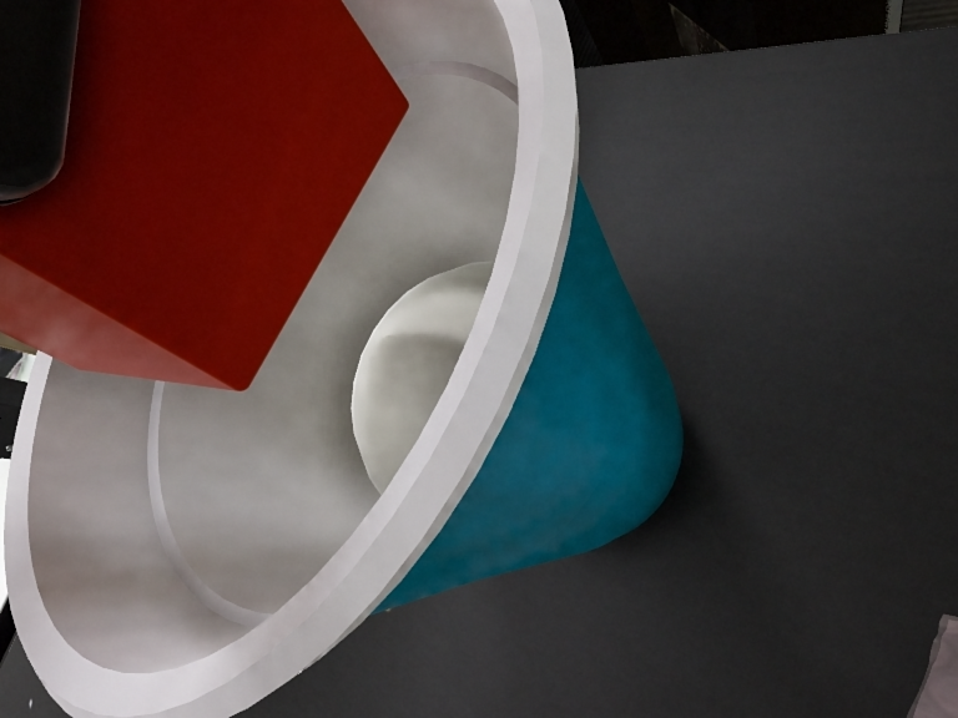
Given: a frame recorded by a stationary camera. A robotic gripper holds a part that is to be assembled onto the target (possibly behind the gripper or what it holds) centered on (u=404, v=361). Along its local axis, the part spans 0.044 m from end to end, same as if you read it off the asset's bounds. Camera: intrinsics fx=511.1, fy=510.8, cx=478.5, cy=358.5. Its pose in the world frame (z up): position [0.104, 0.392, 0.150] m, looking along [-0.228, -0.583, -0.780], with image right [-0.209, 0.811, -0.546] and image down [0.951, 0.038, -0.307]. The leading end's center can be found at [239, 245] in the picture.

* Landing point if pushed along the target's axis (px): [405, 332]
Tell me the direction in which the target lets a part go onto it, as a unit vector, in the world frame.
[0.00, 0.00, -1.00]
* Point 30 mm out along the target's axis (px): [267, 298]
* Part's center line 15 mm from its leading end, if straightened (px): [123, 184]
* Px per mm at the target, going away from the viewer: 3.7
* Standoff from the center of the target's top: 35.4 mm
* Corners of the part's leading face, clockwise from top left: [235, 164], [414, 104], [248, 395], [82, 372]
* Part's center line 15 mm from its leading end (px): [138, 161]
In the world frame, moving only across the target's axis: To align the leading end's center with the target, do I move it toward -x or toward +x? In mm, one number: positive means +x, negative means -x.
5.8
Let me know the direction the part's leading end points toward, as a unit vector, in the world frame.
[0.23, -0.01, -0.97]
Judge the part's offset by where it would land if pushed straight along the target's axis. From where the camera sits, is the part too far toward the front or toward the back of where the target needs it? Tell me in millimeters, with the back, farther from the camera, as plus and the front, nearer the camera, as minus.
+3.5 mm
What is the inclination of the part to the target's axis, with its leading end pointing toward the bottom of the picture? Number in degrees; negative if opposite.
12.8
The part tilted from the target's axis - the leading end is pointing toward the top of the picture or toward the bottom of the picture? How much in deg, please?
12.8° down
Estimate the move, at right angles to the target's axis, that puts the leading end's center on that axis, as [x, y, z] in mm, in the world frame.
[5.8, 1.8, 0.0]
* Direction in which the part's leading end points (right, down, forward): [0.48, 0.52, 0.71]
